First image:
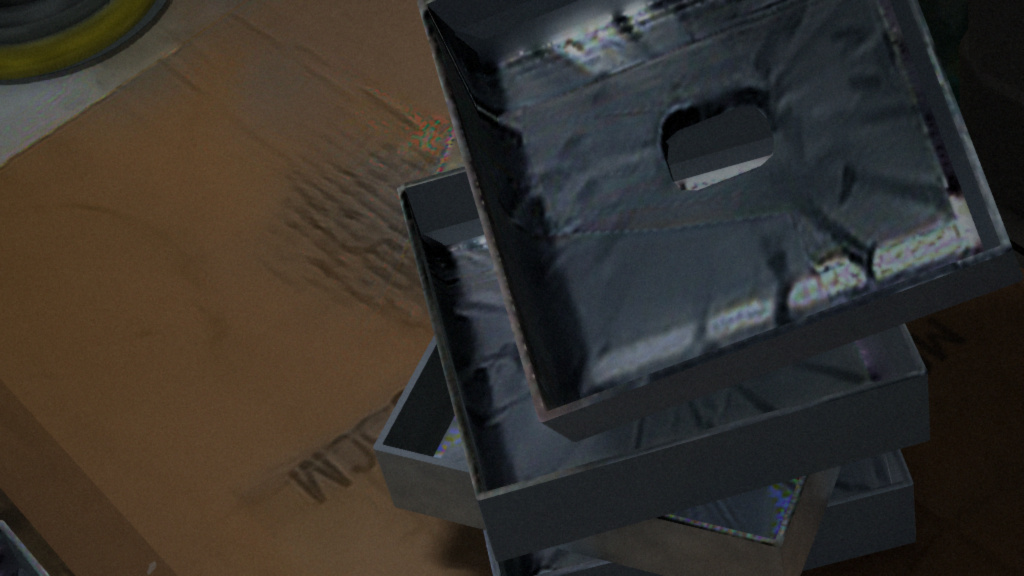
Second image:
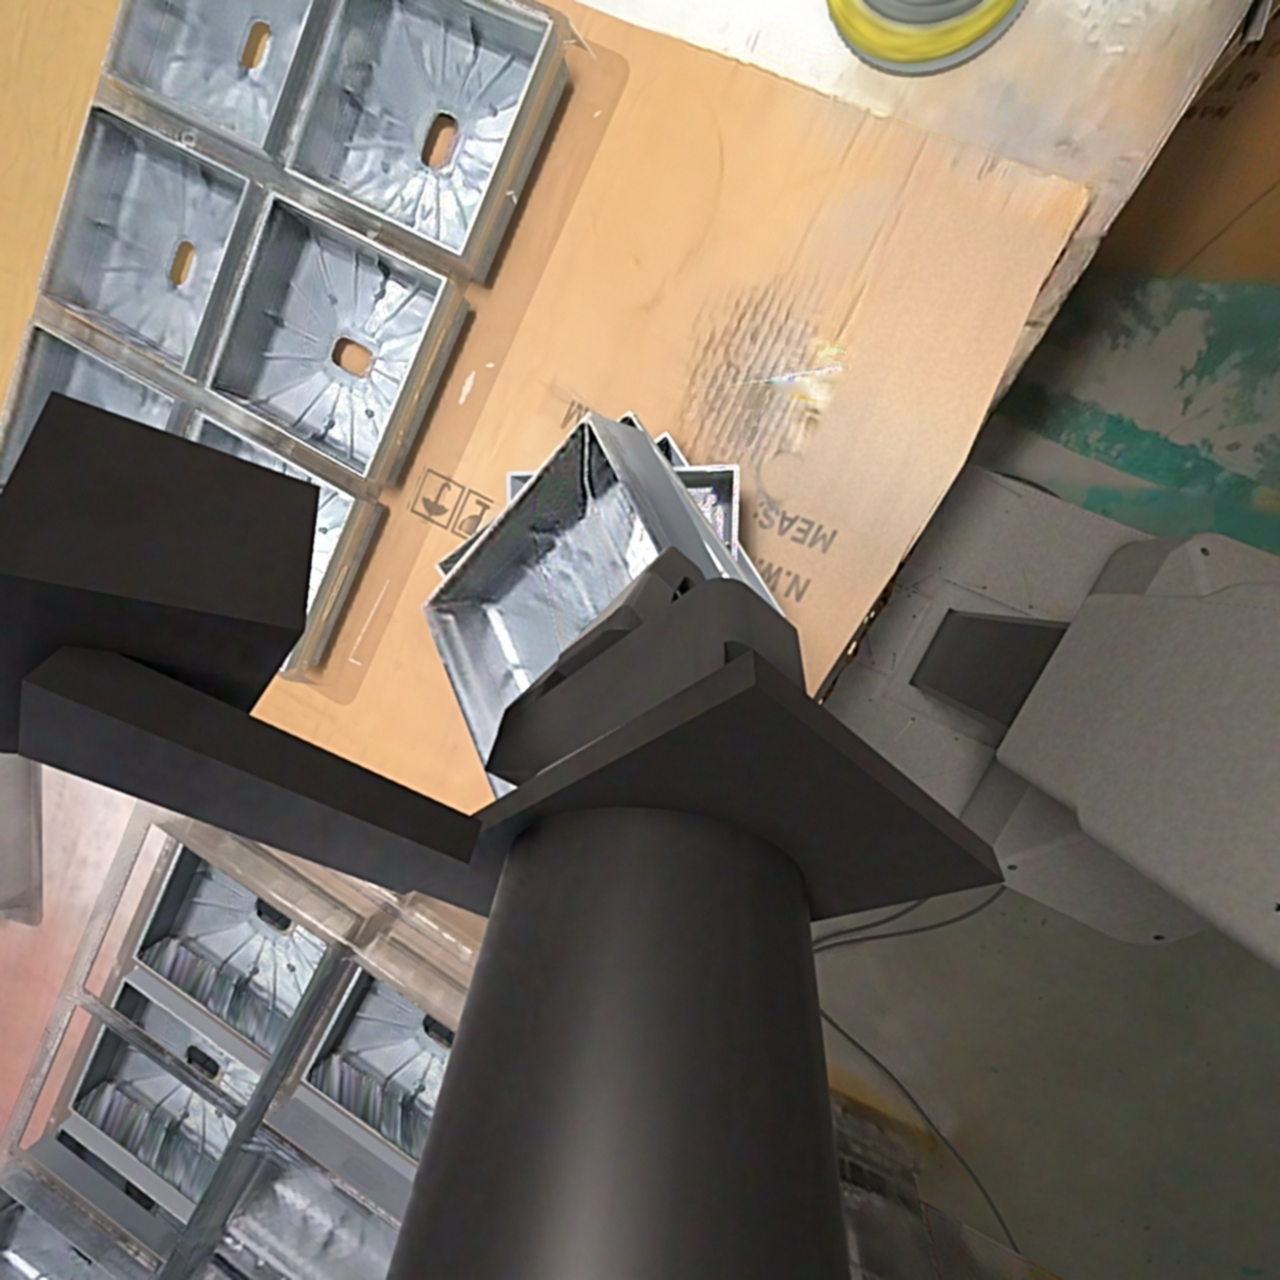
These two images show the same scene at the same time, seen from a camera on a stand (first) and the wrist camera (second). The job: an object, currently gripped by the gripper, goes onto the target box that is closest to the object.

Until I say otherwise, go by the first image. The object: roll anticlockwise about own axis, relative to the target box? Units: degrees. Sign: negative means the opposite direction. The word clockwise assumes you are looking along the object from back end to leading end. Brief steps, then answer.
Across its leading end, its midline runs from (512, 234) to (942, 65)
Matched to the target box, that would run from (515, 244) to (938, 55)
So it's rolled about 3° clockwise
Answer: -3
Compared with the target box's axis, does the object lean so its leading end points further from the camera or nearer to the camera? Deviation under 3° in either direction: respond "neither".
further
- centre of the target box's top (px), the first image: (644, 273)
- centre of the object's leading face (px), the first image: (721, 152)
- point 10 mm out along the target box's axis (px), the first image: (639, 250)
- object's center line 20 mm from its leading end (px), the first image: (704, 130)
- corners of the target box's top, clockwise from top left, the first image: (394, 184), (789, 75), (930, 374), (475, 502)
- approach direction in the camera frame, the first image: [0.17, 0.66, 0.73]
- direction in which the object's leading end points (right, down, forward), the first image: [0.33, 0.24, 0.91]
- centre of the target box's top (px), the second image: (600, 596)
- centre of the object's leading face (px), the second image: (606, 656)
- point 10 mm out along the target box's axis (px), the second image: (596, 597)
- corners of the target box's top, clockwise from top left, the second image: (433, 565), (632, 407), (785, 631), (571, 769)
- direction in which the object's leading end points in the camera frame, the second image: [0.61, -0.08, 0.79]
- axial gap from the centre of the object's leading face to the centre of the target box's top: 44.2 mm
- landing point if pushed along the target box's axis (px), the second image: (625, 645)
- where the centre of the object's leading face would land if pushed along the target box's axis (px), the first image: (735, 256)
